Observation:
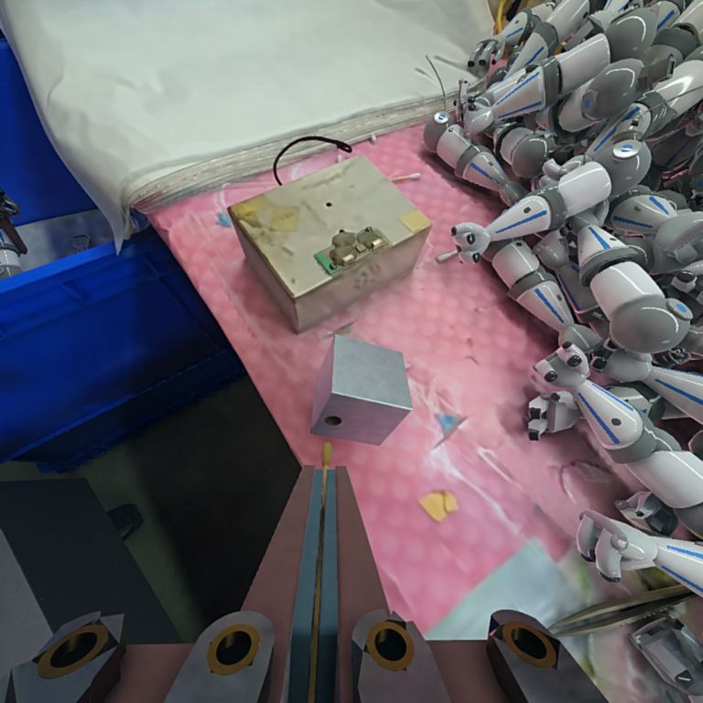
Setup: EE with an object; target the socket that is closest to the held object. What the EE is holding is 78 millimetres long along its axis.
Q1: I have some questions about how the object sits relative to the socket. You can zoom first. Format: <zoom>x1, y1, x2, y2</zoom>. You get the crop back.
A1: <zoom>260, 390, 420, 550</zoom>
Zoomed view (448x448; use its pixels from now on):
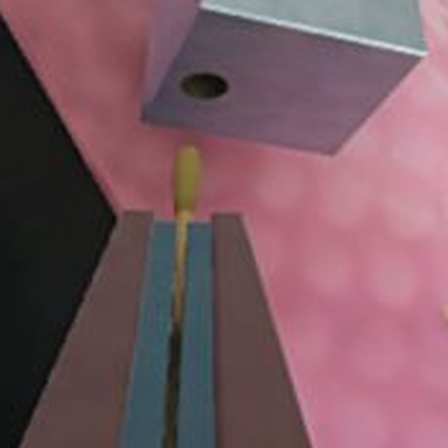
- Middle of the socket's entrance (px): (204, 86)
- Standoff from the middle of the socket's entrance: 15.7 mm
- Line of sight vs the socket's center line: 58 degrees
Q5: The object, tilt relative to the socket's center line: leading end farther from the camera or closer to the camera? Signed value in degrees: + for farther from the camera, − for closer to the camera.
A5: +16
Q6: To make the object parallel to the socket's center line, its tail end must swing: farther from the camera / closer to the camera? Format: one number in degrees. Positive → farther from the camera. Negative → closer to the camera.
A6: +16
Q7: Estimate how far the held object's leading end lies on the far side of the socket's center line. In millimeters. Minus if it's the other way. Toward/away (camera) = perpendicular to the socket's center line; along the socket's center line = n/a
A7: -5.7
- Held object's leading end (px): (188, 148)
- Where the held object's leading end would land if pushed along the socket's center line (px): (193, 68)
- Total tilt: 16 degrees
